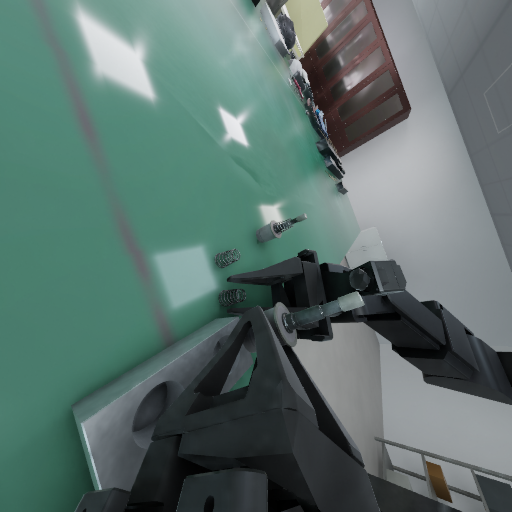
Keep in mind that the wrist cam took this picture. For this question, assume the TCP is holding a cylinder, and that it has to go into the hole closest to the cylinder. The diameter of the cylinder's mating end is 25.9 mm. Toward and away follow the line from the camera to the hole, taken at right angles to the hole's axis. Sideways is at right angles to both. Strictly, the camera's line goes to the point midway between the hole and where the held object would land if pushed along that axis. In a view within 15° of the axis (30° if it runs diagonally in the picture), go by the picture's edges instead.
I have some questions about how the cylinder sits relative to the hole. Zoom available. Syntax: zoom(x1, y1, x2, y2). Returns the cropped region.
zoom(200, 220, 430, 450)
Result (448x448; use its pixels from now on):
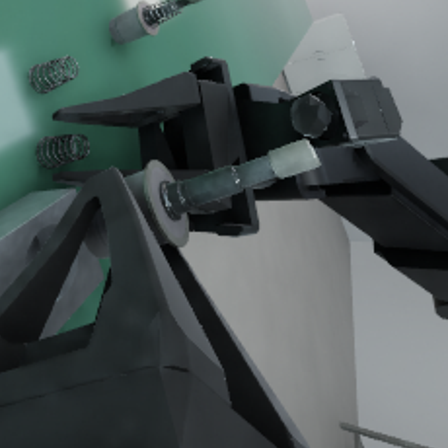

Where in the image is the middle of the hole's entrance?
(53,261)

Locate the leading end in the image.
(97,225)

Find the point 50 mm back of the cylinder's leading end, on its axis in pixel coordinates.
(213,185)

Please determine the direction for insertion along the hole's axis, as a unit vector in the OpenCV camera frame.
[-0.76, 0.28, 0.59]

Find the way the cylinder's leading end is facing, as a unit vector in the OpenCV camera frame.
[-0.81, 0.44, 0.37]

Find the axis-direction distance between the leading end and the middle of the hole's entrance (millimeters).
23.4 mm

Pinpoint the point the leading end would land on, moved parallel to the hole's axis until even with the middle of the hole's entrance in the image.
(58,225)

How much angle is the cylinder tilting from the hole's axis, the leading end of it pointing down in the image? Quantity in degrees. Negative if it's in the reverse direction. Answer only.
14

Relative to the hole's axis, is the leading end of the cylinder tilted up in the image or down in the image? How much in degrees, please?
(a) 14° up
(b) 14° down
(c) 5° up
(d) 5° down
b

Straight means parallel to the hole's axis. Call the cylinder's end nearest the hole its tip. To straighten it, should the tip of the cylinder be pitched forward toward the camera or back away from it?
The tip should be pitched back away from the camera.

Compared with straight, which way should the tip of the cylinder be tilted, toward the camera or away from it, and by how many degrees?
Away from the camera, 7°
